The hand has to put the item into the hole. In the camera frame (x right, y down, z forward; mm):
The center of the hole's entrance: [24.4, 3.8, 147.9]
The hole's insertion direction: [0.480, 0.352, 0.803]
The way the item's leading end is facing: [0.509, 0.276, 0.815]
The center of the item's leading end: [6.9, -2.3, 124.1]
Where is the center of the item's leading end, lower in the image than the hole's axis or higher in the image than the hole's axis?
lower
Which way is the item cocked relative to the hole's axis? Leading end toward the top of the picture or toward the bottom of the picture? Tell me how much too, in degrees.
4.3° up
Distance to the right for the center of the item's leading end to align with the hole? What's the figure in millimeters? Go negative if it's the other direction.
3.7
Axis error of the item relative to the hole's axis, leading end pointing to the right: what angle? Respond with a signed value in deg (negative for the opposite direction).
2.0
